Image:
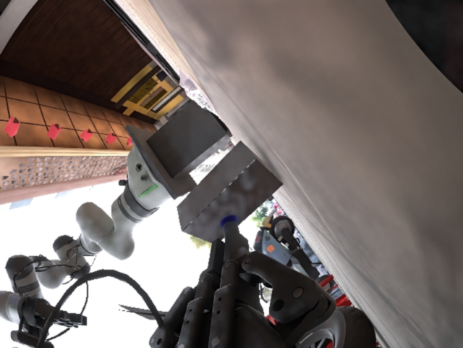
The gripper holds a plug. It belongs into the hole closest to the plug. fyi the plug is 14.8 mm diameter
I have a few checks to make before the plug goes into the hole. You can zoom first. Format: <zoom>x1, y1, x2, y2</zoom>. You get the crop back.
<zoom>170, 170, 270, 270</zoom>
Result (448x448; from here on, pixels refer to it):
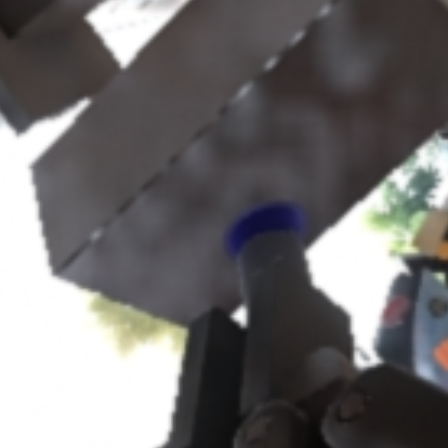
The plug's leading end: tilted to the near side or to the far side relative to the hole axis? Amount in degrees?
Far side, 4°
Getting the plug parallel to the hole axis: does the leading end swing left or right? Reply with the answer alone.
Left
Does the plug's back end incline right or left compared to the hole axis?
Left
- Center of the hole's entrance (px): [266, 233]
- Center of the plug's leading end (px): [271, 247]
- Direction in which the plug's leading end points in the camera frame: [-0.13, -0.55, 0.82]
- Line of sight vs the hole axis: 51°
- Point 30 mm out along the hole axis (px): [314, 339]
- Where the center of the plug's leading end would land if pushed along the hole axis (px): [266, 237]
